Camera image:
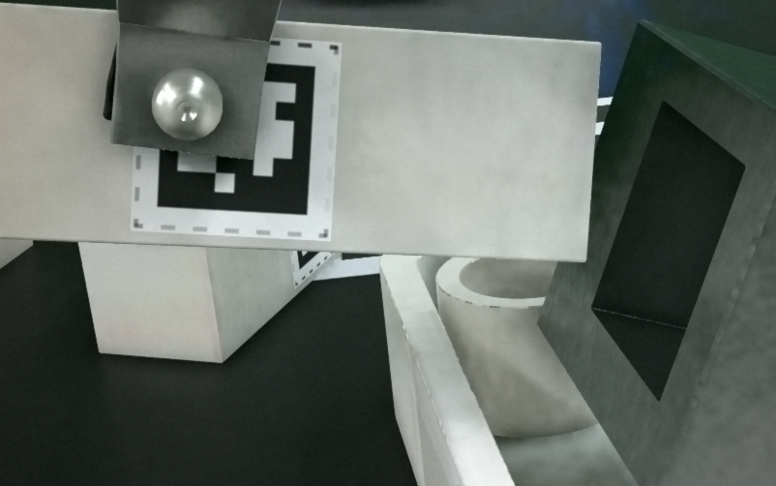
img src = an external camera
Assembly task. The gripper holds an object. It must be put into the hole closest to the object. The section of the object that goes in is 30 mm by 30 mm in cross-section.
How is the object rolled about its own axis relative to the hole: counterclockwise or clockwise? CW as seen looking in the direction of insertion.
counterclockwise

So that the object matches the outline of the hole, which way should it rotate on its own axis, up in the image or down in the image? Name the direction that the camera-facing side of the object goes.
down

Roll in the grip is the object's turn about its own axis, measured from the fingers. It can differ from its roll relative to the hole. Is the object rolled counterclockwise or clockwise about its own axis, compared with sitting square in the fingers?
counterclockwise

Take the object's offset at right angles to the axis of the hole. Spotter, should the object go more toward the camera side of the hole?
Yes

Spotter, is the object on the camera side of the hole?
No

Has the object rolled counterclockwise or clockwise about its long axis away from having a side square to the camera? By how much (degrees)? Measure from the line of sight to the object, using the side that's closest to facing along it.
clockwise, 2°

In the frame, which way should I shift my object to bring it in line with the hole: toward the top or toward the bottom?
bottom

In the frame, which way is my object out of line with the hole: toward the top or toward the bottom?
top

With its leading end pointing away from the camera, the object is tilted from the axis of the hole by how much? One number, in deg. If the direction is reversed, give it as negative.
-6

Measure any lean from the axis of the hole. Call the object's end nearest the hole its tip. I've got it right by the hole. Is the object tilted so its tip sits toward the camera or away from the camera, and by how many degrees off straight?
Tip toward the camera, 6°

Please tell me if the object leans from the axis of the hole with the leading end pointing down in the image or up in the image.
up
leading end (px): [569, 148]
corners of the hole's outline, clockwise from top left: [662, 99], [746, 166], [659, 402], [590, 308]
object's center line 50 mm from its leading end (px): [221, 129]
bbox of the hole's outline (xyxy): [590, 99, 746, 402]
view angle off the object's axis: 77°
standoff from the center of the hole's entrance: 9.5 mm
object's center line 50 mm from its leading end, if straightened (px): [232, 64]
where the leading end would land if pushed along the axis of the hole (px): [628, 163]
